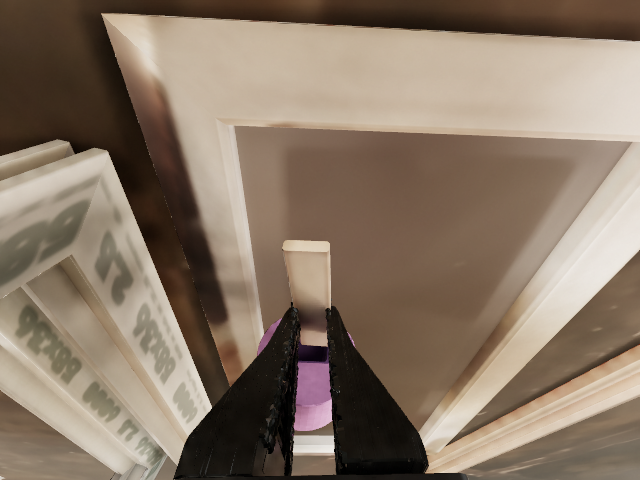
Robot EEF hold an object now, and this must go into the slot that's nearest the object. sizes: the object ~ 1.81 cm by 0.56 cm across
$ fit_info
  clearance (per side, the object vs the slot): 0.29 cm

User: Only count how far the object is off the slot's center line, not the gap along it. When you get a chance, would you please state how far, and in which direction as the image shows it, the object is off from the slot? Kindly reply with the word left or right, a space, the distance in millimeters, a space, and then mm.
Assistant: right 4 mm

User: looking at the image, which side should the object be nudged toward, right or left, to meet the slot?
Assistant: left

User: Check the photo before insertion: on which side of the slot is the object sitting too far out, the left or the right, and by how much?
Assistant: The right, 4 mm

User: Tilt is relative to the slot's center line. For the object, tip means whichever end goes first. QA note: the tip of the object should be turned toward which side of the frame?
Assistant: Left

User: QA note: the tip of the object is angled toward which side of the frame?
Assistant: Right

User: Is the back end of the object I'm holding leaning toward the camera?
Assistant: Yes.

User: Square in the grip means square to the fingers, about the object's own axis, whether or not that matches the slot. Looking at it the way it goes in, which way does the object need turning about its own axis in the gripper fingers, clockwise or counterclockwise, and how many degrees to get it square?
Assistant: 6° counterclockwise

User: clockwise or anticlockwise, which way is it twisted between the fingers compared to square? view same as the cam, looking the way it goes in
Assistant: clockwise

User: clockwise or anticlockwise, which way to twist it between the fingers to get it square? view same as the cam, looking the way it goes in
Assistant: anticlockwise

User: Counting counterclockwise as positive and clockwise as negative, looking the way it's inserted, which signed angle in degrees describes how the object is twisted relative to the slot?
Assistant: -5°
